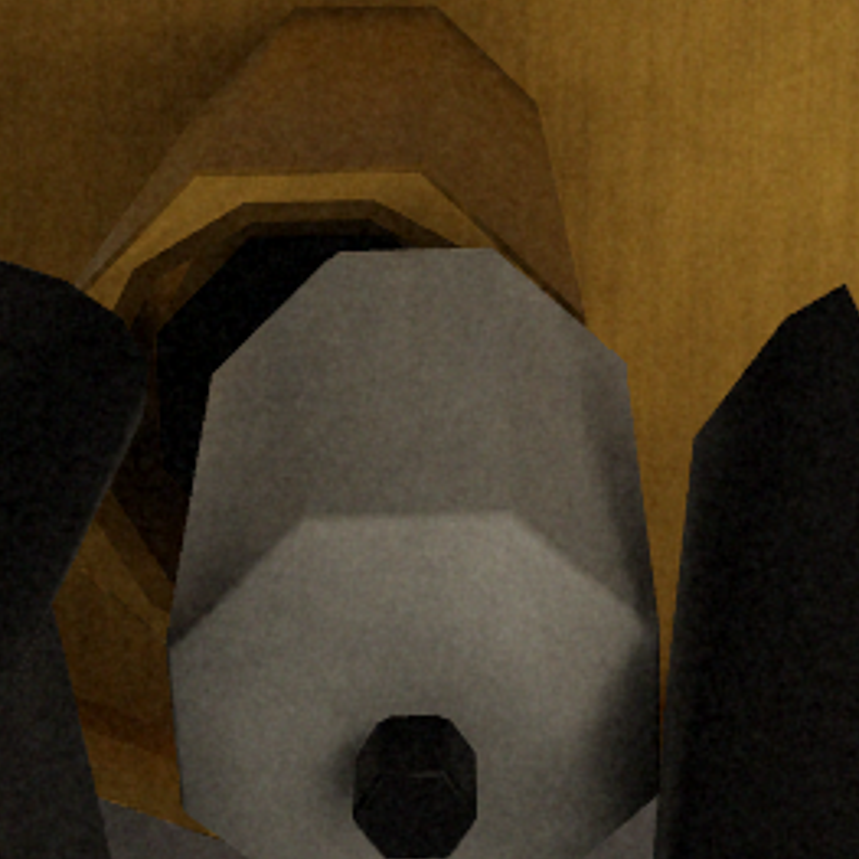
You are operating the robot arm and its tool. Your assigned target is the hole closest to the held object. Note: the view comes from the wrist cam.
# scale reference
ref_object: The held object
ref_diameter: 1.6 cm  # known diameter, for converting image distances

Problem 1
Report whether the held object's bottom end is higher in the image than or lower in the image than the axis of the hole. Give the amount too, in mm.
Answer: 2.6 mm higher
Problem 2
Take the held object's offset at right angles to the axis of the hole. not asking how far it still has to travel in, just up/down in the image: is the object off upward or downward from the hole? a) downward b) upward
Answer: b
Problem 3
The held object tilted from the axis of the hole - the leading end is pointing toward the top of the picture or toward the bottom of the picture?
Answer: up
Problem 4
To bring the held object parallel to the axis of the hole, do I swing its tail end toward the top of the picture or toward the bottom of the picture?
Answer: up
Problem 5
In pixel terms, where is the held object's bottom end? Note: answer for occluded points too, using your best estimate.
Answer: [423, 405]
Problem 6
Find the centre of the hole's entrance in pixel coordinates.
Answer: [317, 434]
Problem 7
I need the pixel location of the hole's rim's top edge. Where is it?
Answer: [312, 209]
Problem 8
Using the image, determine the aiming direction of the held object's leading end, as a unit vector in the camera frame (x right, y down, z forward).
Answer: [-0.02, -0.46, 0.89]
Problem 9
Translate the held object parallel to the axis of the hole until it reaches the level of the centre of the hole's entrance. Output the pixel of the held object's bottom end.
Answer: [424, 375]
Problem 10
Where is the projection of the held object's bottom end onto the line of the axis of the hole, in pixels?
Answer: [310, 468]
